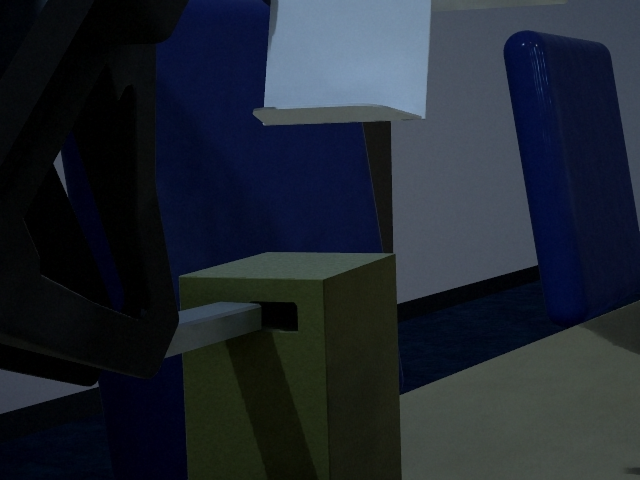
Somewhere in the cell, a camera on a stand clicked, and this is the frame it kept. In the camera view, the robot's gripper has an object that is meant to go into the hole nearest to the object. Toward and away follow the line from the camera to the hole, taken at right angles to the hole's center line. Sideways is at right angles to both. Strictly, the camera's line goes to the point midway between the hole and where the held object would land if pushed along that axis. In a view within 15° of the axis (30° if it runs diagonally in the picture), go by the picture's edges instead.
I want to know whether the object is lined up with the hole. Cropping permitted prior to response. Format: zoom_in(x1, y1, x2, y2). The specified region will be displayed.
zoom_in(140, 170, 350, 380)
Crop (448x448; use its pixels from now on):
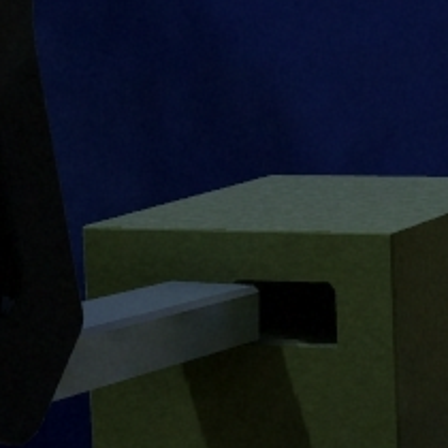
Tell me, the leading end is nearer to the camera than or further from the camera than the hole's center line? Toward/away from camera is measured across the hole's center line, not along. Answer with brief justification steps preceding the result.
Leading end at [212, 309], hole at [283, 313]
Gap along the axis ≈ 1.0 mm
Pushed straight in, it lands at [216, 308]
Its miss has a component of 60.8 px further from the camera
Scale that way ≈ 7.97 px/mm
Offset = 60.8 / 7.97 = 7.6 mm
Answer: further
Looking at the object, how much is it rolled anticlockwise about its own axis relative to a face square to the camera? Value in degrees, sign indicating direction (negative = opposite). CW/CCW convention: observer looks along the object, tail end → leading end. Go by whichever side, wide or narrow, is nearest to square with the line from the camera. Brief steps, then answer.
Across its leading end, its midline runs from [212, 283] to [212, 336]
Square to the camera, that would run from [205, 283] to [219, 335]
So it's rolled about 16° clockwise
Answer: -16
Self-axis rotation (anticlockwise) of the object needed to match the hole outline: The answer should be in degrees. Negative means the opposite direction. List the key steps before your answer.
Across its leading end, its midline runs from [212, 283] to [212, 336]
Matched to the hole, that would run from [211, 283] to [212, 336]
So it's rolled about 1° clockwise
Answer: 1
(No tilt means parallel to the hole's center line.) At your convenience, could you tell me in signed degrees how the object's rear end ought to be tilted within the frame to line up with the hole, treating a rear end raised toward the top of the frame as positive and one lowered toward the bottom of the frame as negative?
-3°
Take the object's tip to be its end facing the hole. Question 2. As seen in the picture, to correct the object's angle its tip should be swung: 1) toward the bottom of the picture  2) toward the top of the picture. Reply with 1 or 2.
2
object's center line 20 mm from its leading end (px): [127, 332]
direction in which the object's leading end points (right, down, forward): [0.38, -0.06, 0.92]
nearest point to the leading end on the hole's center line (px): [279, 315]
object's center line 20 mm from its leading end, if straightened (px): [128, 340]
